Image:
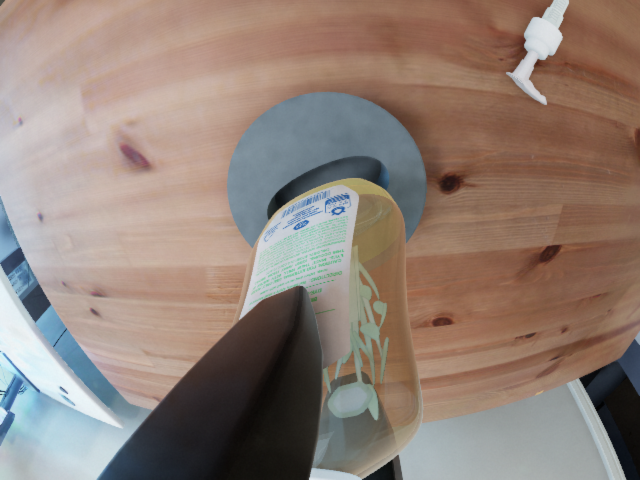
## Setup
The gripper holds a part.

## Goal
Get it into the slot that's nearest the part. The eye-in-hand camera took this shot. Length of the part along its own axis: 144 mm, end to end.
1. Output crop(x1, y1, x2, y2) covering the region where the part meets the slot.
crop(210, 30, 500, 320)
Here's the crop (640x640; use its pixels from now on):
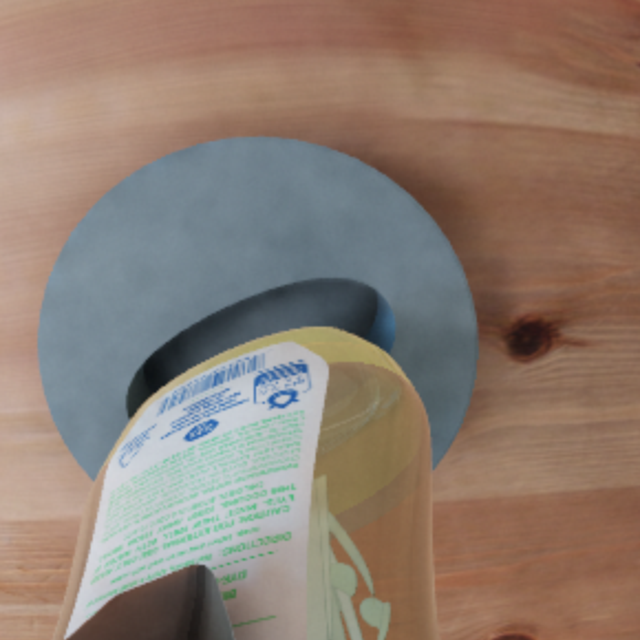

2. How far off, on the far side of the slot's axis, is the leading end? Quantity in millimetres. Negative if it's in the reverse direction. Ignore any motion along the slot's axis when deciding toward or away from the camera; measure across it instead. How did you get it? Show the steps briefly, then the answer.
Leading end at (253, 413), slot at (257, 369)
Gap along the axis ≈ 13.6 mm
Pushed straight in, it lands at (254, 392)
Its miss has a component of 22.8 px to the far side
Scale that way ≈ 3.45 px/mm
Offset = 22.8 / 3.45 = 6.6 mm
Final answer: 6.6

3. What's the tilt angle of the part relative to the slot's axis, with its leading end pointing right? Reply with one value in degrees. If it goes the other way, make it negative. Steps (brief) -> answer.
Leading end at (253, 413)
50 mm back along its center line: (245, 531)
If it were straight, that would be at (248, 529)
The difference has a component of 3.0 px left
At about 5.51 px/mm, that's 3.0 / 5.51 = 0.5 mm
Its back end leans asin(0.5 / 50) = 1° that way, so its leading end points right
Final answer: 1
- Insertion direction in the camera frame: [0.03, -0.49, 0.87]
